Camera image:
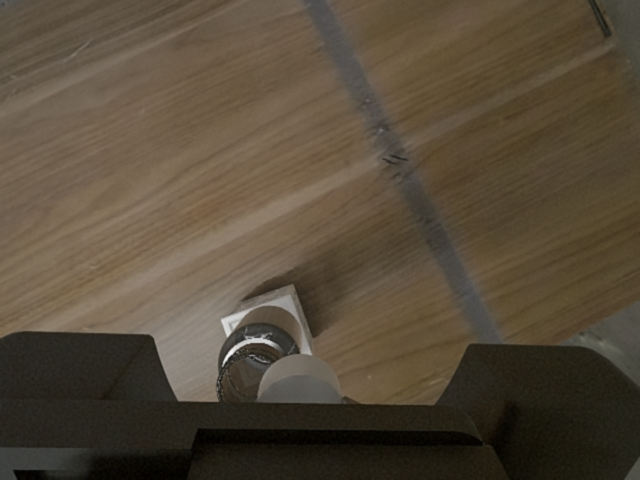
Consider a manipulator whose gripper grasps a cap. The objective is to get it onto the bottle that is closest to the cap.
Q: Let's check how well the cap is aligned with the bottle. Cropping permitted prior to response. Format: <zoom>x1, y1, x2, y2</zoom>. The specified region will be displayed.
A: <zoom>190, 190, 480, 480</zoom>
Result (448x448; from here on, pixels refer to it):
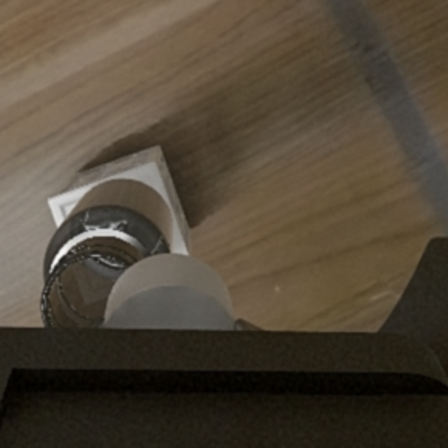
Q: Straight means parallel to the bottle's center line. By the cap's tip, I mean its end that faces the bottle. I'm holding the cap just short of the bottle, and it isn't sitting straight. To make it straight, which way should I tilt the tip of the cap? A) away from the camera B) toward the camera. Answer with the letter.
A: A
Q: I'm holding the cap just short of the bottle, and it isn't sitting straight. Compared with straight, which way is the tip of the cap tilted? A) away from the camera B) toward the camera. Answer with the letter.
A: B
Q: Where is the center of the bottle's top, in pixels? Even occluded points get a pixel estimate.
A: (94, 306)
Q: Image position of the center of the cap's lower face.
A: (169, 312)
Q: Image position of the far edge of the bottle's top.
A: (84, 360)
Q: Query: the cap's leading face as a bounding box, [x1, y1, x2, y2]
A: [106, 253, 231, 370]
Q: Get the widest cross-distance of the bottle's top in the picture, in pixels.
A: 111 px
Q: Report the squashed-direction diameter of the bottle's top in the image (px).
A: 108 px
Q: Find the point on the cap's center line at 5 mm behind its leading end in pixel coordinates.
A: (169, 322)
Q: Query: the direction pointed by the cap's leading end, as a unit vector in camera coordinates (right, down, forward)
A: [-0.06, -0.11, 0.99]
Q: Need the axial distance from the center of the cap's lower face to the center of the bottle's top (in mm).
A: 4 mm
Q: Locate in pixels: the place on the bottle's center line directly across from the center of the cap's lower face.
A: (92, 312)
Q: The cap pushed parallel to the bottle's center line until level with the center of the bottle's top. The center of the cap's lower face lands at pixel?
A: (169, 306)
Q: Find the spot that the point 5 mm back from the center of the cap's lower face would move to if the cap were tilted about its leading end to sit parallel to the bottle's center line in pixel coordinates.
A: (169, 320)
